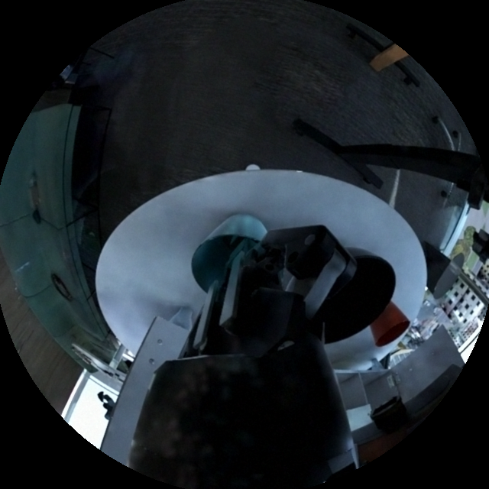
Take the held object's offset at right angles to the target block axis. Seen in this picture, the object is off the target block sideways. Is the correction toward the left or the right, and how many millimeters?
Toward the left, 3 mm
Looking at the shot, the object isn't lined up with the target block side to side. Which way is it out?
Right
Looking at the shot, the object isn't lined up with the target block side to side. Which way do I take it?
Left
